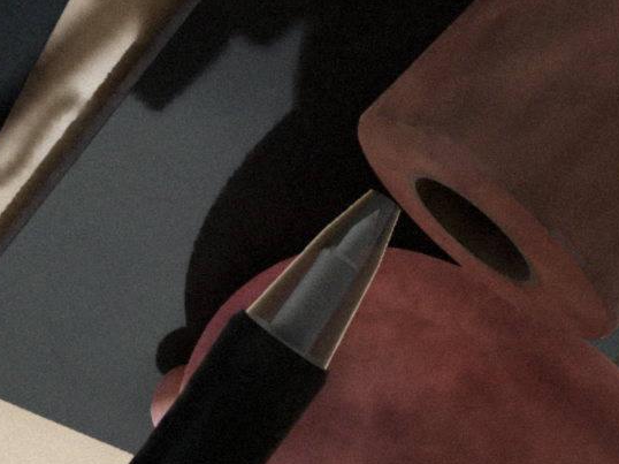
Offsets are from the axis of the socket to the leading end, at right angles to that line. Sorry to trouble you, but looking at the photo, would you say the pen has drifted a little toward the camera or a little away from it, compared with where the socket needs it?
toward
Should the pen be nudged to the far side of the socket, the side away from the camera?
Yes
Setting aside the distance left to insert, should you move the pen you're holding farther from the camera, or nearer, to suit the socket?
Farther
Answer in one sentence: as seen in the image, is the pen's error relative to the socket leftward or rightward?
Its error is leftward.
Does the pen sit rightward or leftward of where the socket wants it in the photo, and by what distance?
Leftward, 8.3 mm
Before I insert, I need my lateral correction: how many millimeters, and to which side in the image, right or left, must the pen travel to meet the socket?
8.3 mm, right
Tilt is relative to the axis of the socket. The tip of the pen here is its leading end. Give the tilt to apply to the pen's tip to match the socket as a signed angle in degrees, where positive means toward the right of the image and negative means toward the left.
+9°
